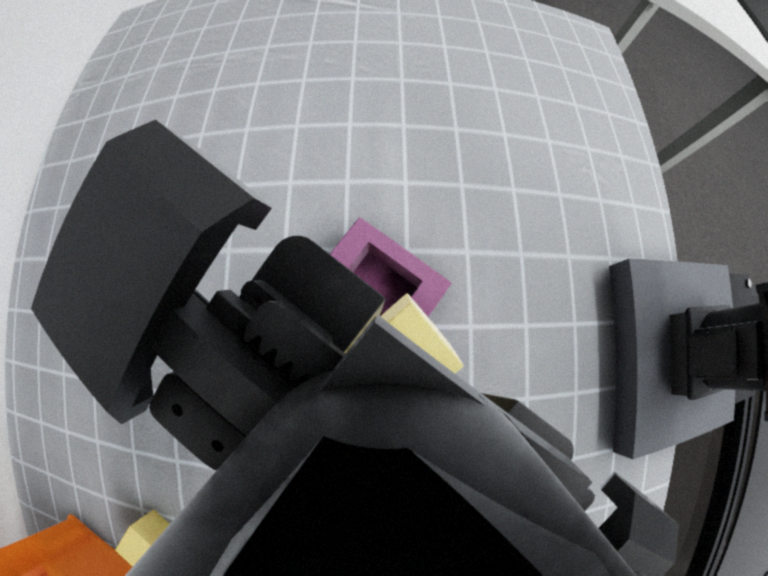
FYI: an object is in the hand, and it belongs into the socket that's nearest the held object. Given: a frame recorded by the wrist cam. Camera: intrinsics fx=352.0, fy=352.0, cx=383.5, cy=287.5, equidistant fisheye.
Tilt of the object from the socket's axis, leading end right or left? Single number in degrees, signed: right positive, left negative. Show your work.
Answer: Leading end at (402, 341)
10 mm back along its center line: (403, 347)
If it were straight, that would be at (404, 341)
The difference has a component of 1.5 px left
At about 2.14 px/mm, that's 1.5 / 2.14 = 0.7 mm
Its rear end leans asin(0.7 / 10) = 4° that way, so its leading end points right
Answer: 4
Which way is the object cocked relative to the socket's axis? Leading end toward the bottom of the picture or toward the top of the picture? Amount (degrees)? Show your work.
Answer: Leading end at (402, 341)
10 mm back along its center line: (403, 347)
If it were straight, that would be at (404, 341)
The difference has a component of 6.1 px toward the bottom of the picture
At about 2.14 px/mm, that's 6.1 / 2.14 = 2.9 mm
Its rear end leans asin(2.9 / 10) = 17° that way, so its leading end points toward the top of the picture
Answer: up, 17 deg
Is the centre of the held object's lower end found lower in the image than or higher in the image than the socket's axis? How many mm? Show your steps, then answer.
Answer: Leading end at (402, 341), socket at (375, 288)
Gap along the axis ≈ 9.4 mm
Pushed straight in, it lands at (400, 341)
Its miss has a component of 53.9 px toward the bottom of the picture
Scale that way ≈ 1.91 px/mm
Offset = 53.9 / 1.91 = 28.2 mm
Answer: lower, 28.2 mm
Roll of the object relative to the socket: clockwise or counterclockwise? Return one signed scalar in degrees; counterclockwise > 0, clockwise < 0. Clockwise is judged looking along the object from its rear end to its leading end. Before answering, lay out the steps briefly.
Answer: Across its leading end, its midline runs from (375, 363) to (429, 319)
Matched to the socket, that would run from (381, 368) to (424, 313)
So it's rolled about 13° clockwise
Answer: -13
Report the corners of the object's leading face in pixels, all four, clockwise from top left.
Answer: (353, 337), (407, 292), (451, 344), (397, 387)
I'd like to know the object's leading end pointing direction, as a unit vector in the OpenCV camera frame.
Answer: [0.03, -0.12, 0.99]
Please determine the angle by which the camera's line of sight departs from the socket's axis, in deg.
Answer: 10 deg
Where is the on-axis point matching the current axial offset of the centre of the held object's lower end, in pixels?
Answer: (375, 284)
